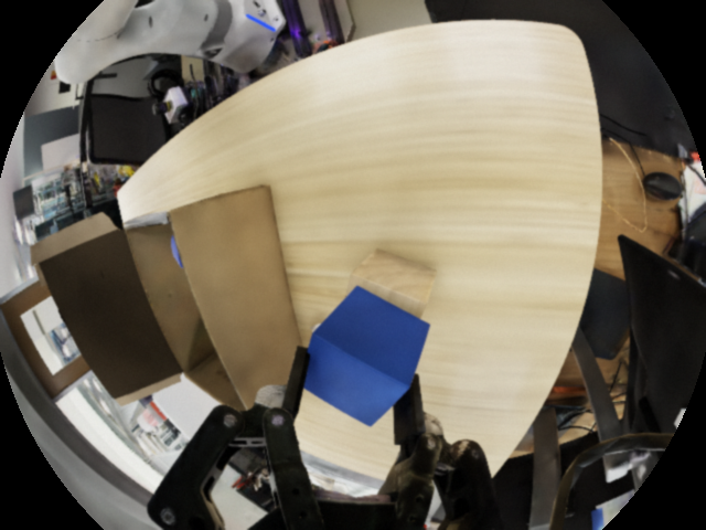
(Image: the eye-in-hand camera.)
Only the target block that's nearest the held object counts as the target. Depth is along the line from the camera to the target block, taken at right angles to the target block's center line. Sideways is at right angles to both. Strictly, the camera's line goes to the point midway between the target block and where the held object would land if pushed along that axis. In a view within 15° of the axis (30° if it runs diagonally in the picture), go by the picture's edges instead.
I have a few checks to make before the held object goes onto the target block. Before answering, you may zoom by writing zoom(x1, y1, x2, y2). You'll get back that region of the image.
zoom(260, 220, 480, 440)
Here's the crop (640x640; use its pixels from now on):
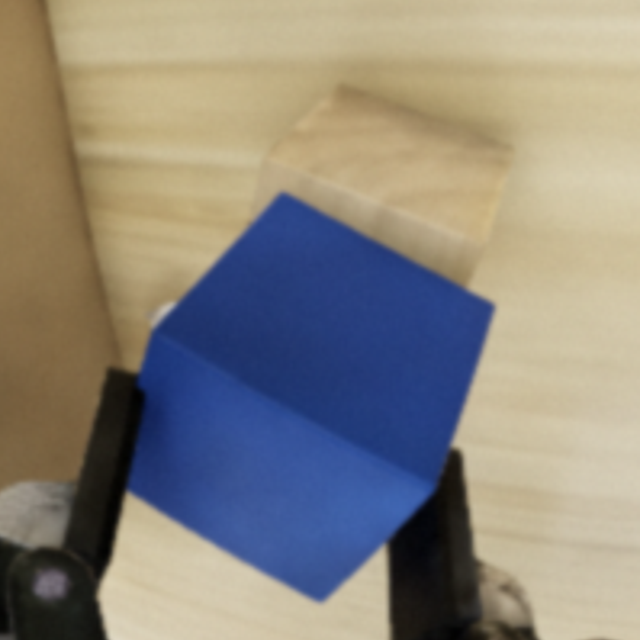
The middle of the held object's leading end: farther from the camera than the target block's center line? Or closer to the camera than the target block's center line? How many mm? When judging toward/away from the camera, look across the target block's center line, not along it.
farther, 4.6 mm
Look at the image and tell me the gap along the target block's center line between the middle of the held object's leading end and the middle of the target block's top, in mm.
4.5 mm
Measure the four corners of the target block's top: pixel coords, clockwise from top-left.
(260, 155), (486, 245), (411, 407), (225, 324)
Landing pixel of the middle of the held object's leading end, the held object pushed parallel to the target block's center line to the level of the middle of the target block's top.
(352, 315)
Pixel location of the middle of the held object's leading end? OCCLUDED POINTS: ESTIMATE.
(346, 326)
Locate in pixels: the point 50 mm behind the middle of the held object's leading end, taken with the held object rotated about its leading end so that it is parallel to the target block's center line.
(250, 487)
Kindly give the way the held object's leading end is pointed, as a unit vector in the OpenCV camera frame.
[0.42, -0.38, 0.83]
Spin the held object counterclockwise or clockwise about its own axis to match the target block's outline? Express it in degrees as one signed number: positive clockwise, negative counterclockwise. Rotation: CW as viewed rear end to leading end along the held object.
-7
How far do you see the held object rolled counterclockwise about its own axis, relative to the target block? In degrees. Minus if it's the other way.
-7
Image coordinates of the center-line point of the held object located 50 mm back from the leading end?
(248, 487)
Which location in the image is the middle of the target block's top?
(342, 291)
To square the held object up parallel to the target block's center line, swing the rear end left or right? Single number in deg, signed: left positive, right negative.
0
